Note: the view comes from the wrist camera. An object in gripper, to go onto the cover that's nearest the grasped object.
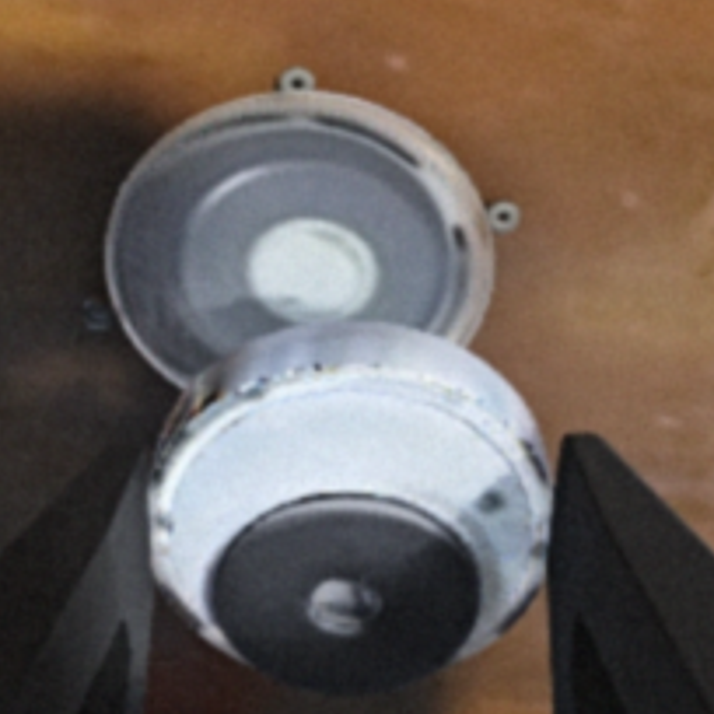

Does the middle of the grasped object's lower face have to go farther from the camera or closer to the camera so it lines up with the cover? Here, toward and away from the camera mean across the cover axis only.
Closer
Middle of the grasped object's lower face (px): (350, 491)
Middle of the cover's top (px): (308, 283)
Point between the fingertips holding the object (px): (350, 498)
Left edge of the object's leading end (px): (153, 477)
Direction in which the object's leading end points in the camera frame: [0.00, -0.34, 0.94]
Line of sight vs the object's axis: 36 degrees
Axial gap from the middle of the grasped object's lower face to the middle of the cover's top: 32.6 mm
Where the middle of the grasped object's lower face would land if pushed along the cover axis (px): (357, 305)
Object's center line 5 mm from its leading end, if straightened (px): (349, 527)
